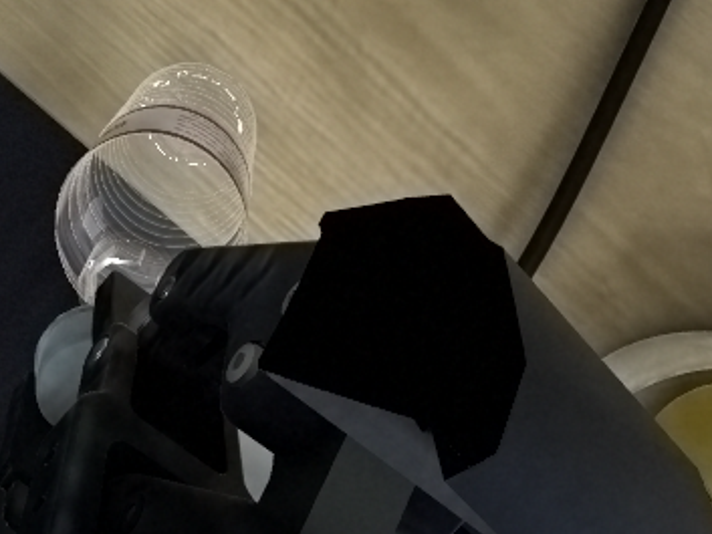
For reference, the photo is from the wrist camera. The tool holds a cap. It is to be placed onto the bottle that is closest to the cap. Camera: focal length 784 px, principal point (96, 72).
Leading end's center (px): (97, 362)
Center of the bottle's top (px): (122, 294)
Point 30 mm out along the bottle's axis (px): (98, 353)
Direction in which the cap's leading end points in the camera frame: [0.01, -0.15, 0.99]
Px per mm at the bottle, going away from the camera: 3.3
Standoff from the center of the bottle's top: 33.2 mm
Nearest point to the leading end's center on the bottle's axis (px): (95, 361)
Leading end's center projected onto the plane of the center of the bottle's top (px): (123, 295)
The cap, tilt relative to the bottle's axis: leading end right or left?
Left
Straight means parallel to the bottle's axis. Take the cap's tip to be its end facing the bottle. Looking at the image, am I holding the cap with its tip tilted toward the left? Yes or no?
Yes
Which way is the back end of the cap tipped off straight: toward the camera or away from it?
The back end is tipped toward the camera.
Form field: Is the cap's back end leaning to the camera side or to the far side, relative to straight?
The back end leans 6.9° to the camera side.
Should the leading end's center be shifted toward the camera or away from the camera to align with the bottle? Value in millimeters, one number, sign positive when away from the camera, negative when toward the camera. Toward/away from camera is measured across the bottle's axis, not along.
-0.1
